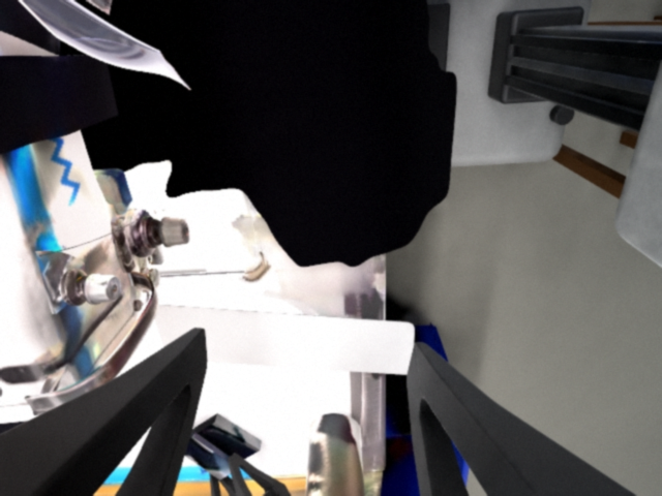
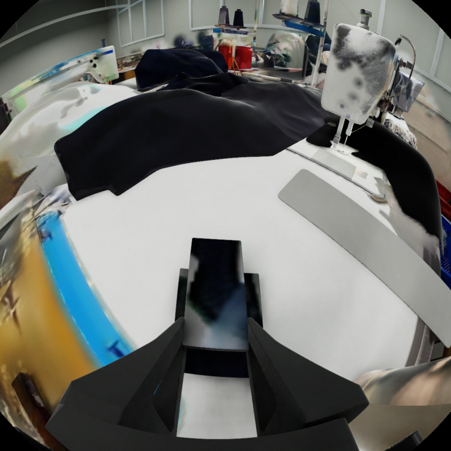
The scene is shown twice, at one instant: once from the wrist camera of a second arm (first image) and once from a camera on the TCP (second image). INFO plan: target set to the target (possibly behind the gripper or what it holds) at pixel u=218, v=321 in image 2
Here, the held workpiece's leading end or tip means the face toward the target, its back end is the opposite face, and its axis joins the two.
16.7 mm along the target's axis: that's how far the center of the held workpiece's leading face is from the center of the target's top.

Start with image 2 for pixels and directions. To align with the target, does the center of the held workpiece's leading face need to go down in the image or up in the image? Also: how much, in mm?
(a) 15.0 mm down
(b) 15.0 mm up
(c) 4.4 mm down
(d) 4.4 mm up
a
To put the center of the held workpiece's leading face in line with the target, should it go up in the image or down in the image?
Down
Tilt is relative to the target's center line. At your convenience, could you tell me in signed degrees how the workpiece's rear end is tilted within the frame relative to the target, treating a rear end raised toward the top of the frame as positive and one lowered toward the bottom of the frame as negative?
+6°
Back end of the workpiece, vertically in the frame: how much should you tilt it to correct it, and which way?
6°, down
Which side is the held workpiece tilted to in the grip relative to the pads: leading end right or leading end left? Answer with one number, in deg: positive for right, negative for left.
0
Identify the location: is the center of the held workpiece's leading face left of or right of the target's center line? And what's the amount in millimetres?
1.1 mm left
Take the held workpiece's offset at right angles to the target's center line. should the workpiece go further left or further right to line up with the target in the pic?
further right
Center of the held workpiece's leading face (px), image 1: (208, 453)
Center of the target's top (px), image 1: (221, 446)
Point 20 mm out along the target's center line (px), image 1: (218, 461)
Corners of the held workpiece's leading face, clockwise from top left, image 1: (176, 443), (193, 430), (240, 463), (223, 475)
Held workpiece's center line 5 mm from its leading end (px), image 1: (207, 457)
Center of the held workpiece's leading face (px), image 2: (216, 292)
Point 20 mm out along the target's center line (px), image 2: (217, 314)
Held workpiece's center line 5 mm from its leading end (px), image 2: (215, 288)
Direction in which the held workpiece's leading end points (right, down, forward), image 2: [-0.03, 0.70, 0.72]
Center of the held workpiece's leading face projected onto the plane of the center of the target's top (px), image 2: (216, 300)
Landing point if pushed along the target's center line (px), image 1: (212, 441)
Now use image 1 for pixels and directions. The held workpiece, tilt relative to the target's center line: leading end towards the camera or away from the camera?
Away
